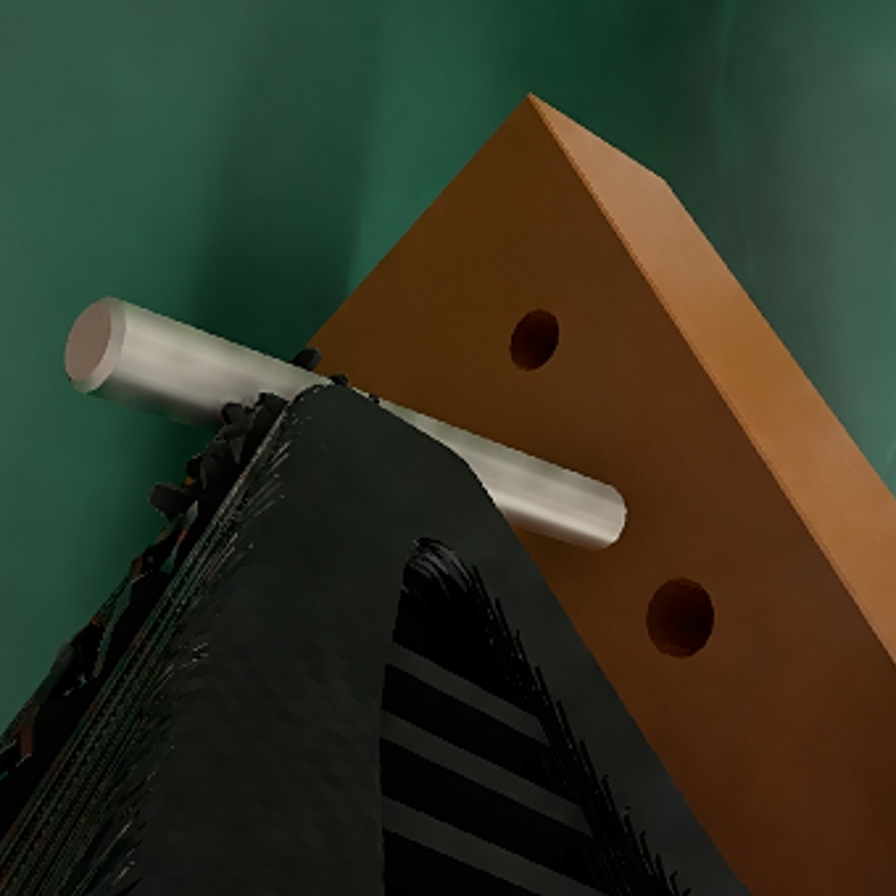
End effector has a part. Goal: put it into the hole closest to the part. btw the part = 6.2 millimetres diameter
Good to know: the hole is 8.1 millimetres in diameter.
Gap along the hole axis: 16 mm
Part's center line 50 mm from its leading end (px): x=155, y=364
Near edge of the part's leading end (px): x=628, y=525
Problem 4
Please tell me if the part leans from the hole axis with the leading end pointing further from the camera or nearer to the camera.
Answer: Further
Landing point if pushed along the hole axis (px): x=700, y=551
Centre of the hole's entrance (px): x=679, y=617
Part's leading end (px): x=600, y=518
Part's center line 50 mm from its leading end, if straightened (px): x=125, y=360
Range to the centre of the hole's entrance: 12.3 cm
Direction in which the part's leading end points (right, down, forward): [0.69, 0.28, 0.67]
